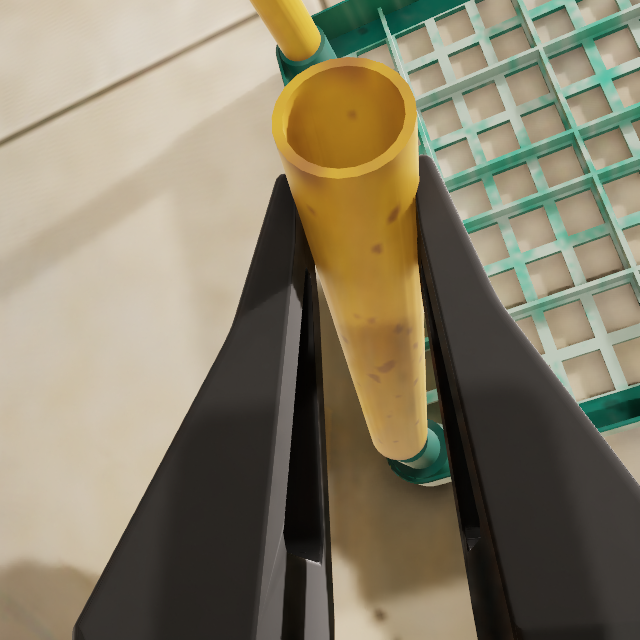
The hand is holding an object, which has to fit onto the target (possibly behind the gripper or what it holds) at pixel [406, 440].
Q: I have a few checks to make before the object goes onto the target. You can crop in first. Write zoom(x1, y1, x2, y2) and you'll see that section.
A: zoom(320, 350, 450, 480)
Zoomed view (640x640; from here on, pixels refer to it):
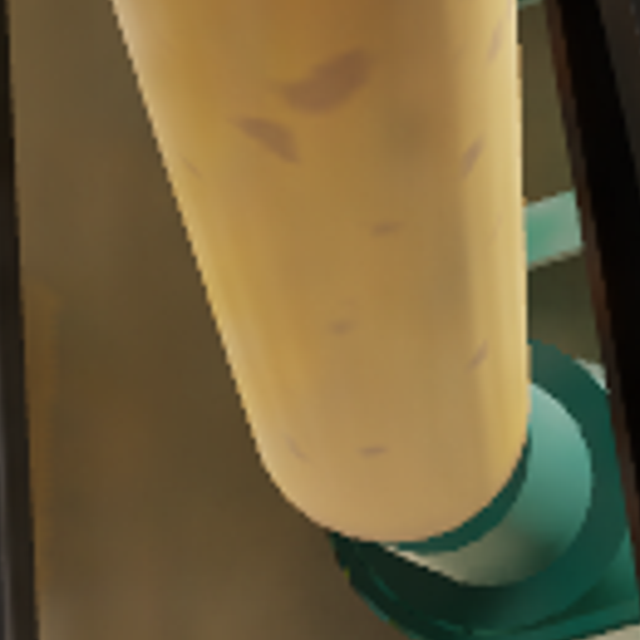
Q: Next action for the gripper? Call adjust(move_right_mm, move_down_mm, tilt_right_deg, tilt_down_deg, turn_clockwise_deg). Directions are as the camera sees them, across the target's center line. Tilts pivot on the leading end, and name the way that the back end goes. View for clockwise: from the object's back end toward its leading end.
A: adjust(0.2, 1.8, -11, 6, 0)
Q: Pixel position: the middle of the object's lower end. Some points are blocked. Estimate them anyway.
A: (389, 405)
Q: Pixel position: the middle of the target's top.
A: (425, 447)
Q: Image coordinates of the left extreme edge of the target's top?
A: (320, 451)
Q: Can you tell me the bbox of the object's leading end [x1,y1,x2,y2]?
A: [250, 270, 529, 543]
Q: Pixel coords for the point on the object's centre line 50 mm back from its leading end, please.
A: (353, 201)
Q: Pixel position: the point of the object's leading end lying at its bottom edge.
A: (392, 543)
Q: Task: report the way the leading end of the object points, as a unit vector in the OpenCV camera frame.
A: [0.14, 0.37, 0.92]
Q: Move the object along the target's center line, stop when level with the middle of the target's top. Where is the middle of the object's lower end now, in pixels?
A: (421, 422)
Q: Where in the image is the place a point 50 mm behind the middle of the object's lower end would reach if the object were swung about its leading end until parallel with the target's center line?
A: (190, 297)
